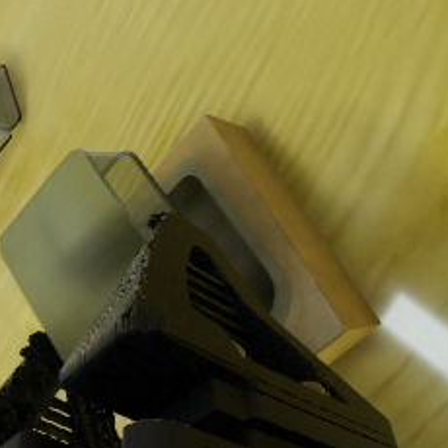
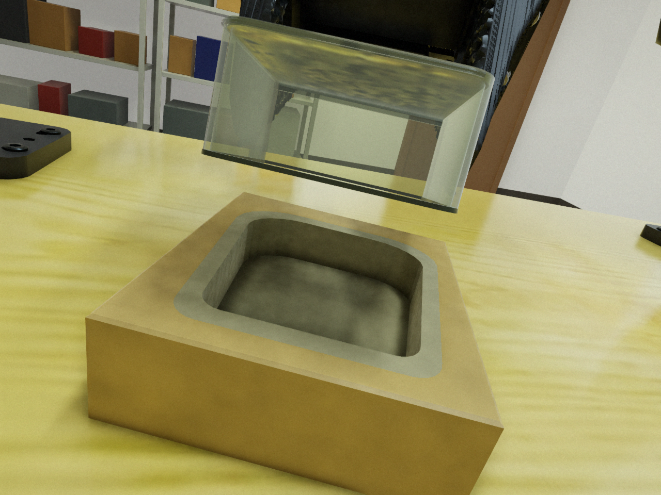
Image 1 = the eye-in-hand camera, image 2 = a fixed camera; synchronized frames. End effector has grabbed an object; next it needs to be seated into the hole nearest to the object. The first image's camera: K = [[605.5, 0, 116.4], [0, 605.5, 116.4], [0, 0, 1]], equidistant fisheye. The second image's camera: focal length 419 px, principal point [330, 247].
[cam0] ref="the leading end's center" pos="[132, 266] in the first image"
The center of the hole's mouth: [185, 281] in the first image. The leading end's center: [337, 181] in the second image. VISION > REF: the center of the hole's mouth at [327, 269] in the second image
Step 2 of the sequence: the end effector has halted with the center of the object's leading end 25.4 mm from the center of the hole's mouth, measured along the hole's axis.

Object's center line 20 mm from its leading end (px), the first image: [91, 276]
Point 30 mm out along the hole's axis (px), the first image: [122, 279]
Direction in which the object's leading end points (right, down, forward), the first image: [0.61, 0.06, 0.79]
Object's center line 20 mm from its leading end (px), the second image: [356, 97]
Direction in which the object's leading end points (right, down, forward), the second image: [-0.22, 0.96, 0.18]
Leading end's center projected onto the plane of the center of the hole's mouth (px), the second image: [316, 273]
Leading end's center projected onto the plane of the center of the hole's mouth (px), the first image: [185, 269]
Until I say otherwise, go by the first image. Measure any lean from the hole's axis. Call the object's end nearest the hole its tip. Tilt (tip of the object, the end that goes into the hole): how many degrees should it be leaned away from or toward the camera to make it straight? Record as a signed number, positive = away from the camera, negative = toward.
-9°
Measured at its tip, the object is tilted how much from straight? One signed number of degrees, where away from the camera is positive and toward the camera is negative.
+9°
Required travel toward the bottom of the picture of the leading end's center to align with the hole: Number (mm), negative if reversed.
4.2
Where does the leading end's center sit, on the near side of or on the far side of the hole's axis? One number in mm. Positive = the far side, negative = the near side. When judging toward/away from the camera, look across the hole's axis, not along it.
0.3
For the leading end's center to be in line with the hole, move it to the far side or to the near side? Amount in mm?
Near side, 0.3 mm
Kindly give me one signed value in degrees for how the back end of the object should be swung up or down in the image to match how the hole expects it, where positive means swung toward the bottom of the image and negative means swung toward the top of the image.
-10°
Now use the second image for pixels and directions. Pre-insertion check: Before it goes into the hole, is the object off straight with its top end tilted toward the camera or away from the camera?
Its top end is tilted 13° away from the camera.
